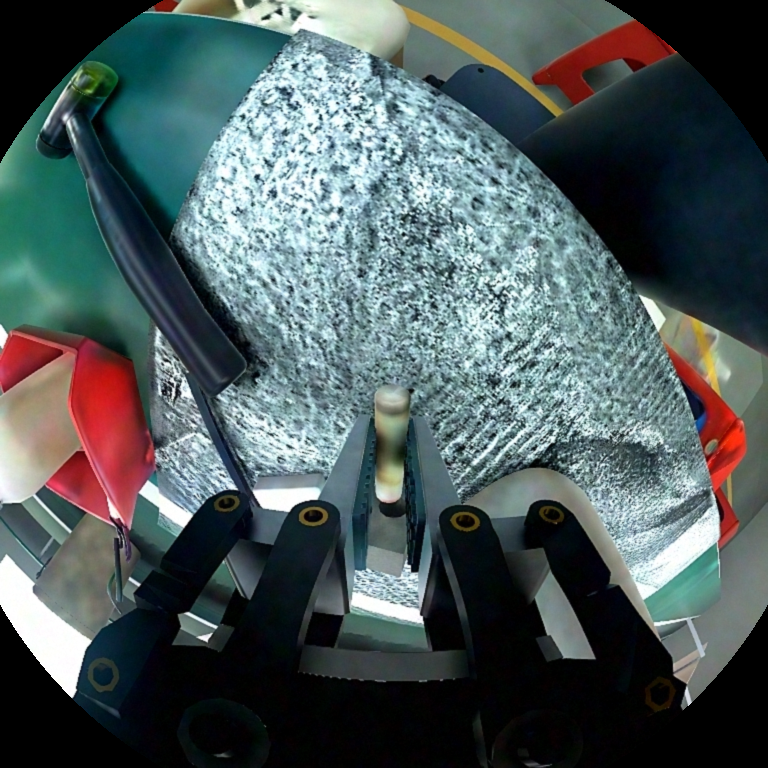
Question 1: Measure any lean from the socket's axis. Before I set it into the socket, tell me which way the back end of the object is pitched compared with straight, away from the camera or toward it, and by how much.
Toward the camera by 8°
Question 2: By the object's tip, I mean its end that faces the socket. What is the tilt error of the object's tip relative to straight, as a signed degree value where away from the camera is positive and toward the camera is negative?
+8°
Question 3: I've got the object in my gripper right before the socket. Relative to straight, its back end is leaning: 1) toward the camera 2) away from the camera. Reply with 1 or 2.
1
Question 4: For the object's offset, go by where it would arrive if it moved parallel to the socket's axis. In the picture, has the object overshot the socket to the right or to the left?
It has overshot to the left.
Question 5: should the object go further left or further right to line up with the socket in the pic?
further right
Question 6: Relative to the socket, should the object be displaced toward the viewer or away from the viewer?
Toward the viewer
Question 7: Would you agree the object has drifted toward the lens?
No
